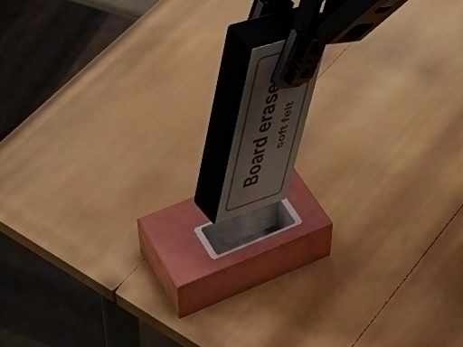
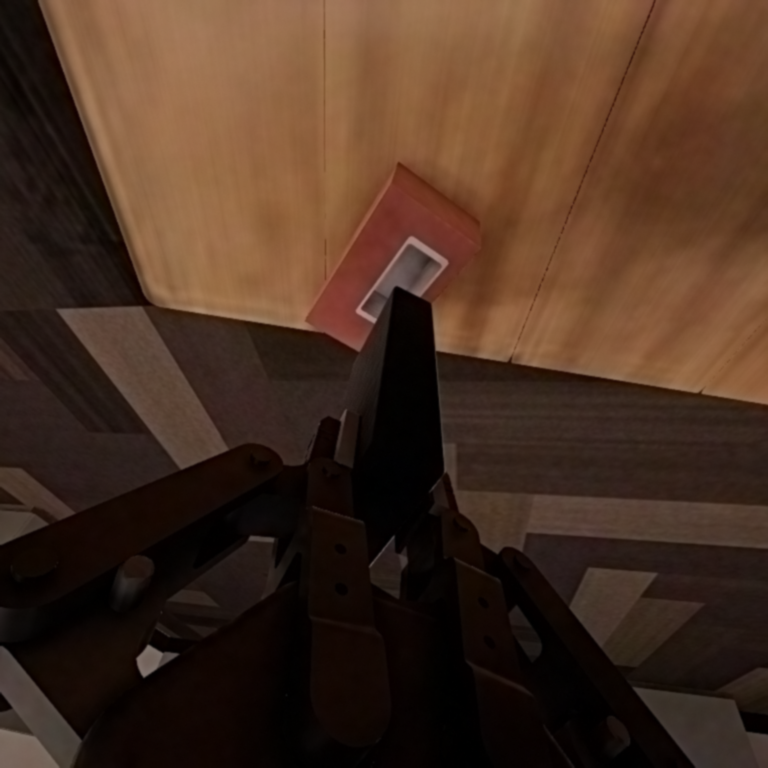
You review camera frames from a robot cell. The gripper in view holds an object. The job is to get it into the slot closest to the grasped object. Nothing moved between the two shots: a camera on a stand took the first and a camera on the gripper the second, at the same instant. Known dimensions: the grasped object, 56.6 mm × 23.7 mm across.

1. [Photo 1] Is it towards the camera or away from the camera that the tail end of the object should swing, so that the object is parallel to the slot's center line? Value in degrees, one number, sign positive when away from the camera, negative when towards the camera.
-9.2

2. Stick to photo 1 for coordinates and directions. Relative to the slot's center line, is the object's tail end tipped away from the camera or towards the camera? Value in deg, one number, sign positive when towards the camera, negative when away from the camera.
-9.2

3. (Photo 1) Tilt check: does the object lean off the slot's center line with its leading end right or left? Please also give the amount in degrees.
Left, 9.8°

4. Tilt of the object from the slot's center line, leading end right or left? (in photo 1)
Left

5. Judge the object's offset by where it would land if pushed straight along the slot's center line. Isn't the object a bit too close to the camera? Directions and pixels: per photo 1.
Yes

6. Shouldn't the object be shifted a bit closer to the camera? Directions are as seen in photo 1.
No

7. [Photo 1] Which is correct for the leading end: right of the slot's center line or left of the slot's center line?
Left

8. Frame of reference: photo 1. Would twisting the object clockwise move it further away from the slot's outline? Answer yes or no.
No

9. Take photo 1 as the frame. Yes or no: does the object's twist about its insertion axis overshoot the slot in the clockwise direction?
No
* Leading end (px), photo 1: (240, 200)
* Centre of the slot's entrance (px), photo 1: (248, 225)
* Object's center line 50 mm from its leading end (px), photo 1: (253, 140)
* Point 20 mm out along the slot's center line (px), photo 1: (248, 206)
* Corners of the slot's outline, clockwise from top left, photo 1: (200, 228), (278, 196), (296, 222), (217, 255)
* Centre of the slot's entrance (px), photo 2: (399, 288)
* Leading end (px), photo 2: (391, 334)
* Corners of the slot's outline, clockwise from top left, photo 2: (409, 242), (443, 265), (390, 327), (360, 309)
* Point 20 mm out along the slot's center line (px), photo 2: (395, 306)
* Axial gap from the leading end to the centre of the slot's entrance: 35.6 mm
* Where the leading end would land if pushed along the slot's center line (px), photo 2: (398, 301)
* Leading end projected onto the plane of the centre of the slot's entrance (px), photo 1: (240, 235)

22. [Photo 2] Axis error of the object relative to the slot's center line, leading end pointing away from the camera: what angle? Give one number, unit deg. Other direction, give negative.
+13.3

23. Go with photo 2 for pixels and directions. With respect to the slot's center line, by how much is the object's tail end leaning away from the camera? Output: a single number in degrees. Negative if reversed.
-13.3
